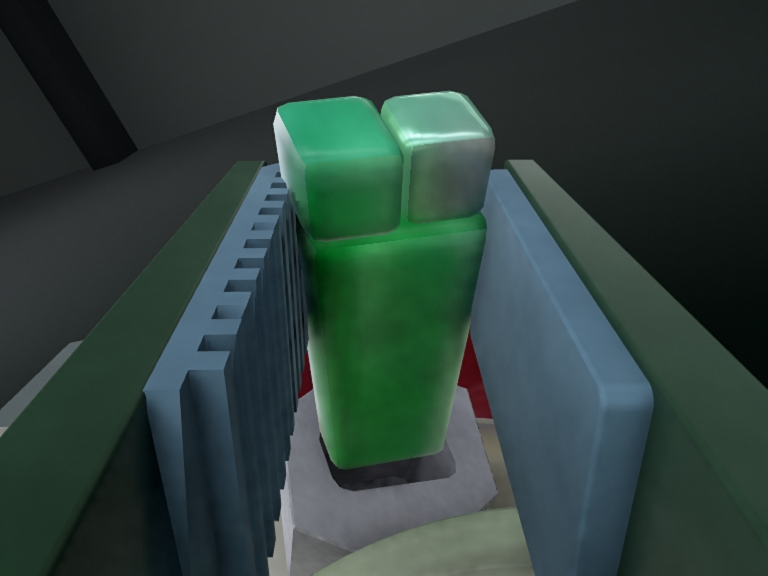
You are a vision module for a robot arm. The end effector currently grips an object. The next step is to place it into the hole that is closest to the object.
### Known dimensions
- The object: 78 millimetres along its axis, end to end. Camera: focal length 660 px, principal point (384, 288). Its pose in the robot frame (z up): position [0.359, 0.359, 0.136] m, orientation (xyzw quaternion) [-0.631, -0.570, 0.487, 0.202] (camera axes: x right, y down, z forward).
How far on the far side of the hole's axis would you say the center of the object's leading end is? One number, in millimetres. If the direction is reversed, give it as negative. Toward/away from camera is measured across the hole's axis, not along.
0.2
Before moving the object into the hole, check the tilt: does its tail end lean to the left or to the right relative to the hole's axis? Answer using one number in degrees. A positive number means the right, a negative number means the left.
-6
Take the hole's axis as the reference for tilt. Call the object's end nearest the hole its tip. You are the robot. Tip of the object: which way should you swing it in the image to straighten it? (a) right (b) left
b
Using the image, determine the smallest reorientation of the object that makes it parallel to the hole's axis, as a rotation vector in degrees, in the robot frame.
[-5, 0, 2]
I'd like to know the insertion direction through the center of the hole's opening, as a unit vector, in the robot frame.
[-0.36, -0.52, -0.78]
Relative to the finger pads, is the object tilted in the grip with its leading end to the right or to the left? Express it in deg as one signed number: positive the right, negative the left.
-1
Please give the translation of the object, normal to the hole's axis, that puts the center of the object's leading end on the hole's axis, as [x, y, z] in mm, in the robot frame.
[0.4, 1.5, -1.2]
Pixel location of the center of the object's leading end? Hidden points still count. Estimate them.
(380, 441)
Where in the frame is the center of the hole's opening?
(387, 452)
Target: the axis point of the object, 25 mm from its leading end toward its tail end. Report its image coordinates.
(385, 379)
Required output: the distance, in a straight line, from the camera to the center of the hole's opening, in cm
13.3 cm
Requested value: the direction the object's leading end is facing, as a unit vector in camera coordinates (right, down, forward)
[-0.03, 0.59, 0.81]
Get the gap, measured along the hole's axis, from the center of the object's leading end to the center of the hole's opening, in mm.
3.2
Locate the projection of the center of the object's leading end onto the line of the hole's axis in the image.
(390, 445)
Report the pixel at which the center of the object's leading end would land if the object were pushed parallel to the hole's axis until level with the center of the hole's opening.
(378, 447)
